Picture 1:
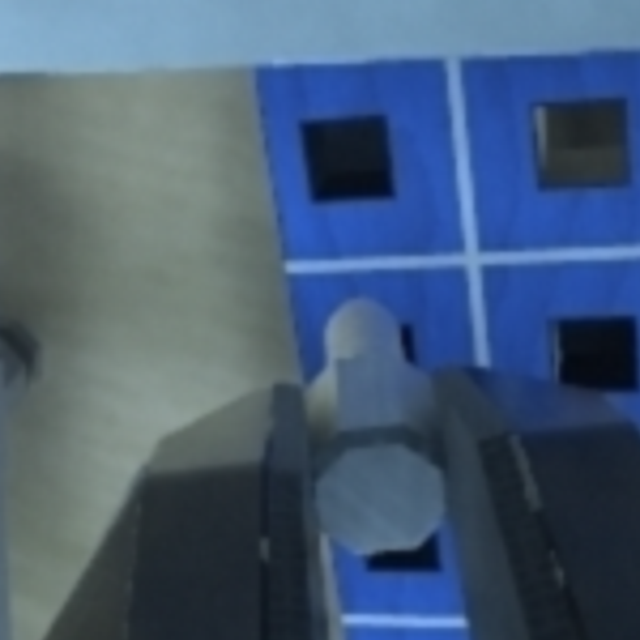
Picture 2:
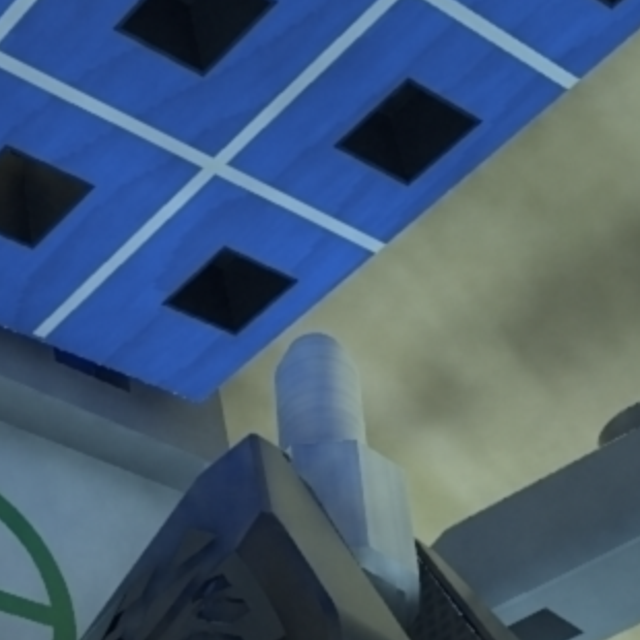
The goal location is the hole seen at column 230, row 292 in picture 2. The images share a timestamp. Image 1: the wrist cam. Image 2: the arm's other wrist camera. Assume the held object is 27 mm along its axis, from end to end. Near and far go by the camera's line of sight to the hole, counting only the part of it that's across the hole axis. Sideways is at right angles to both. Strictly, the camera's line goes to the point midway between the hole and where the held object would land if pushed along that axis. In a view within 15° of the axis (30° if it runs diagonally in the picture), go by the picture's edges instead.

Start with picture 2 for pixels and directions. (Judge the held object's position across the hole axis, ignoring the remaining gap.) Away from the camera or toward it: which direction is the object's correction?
Away from the camera.
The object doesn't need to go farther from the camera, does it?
Yes, it does.
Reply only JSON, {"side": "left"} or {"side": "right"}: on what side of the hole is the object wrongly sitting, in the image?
{"side": "right"}
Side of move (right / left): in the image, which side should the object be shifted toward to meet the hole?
Left
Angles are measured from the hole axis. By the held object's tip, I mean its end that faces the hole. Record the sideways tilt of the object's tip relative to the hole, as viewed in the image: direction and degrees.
Right, 5.3°
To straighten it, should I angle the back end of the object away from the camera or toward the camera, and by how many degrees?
Away from the camera, 11.9 degrees
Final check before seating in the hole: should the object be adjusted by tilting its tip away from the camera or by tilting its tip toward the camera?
It should be adjusted by tilting its tip 11.9° toward the camera.
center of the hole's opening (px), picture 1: [347, 160]
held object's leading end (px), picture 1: [360, 317]
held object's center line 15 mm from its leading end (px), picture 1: [370, 408]
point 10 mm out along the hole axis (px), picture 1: [327, 198]
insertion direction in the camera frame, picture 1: [0.21, -0.42, 0.88]
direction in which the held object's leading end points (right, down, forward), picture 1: [-0.01, -0.46, 0.89]
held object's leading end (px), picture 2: [314, 351]
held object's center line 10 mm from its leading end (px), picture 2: [322, 440]
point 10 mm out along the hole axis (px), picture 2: [248, 383]
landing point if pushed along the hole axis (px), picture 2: [282, 214]
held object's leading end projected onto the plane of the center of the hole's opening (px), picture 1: [385, 251]
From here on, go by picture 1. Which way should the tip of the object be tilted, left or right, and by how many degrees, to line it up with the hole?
Right, 12.7 degrees
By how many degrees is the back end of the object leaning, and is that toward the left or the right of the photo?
12.7°, toward the right.
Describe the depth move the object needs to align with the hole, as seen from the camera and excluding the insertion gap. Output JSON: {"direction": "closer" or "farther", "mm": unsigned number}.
{"direction": "closer", "mm": 7.2}
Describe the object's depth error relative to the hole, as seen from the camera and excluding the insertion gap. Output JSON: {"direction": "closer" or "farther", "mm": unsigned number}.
{"direction": "farther", "mm": 7.2}
